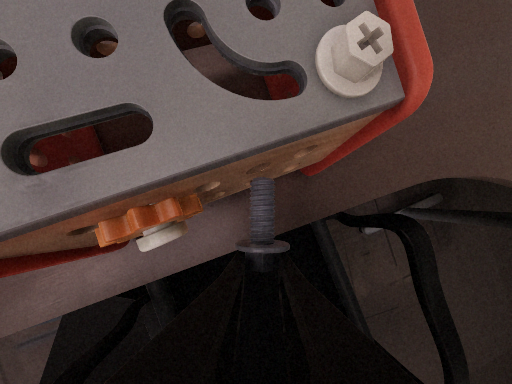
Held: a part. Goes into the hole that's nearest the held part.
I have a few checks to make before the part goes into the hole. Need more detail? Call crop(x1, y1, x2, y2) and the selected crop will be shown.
crop(190, 130, 340, 280)
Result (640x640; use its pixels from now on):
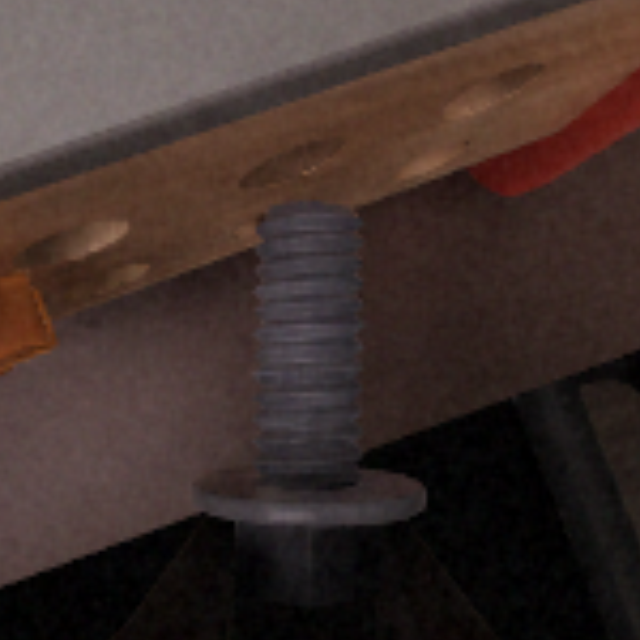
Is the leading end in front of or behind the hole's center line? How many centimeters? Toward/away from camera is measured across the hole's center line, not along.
Hard to tell from this view: probably between 1.3 cm in front and 0.2 cm in front. A closer look or another angle would help.
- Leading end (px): (313, 210)
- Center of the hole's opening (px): (292, 165)
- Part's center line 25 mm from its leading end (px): (311, 382)
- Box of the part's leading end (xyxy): [264, 200, 361, 220]
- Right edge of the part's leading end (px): (362, 210)
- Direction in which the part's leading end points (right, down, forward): [0.02, -0.99, 0.13]
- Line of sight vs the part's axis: 78.3 degrees
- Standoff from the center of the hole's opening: 0.9 cm
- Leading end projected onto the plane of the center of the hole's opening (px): (291, 158)
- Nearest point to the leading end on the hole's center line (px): (313, 215)
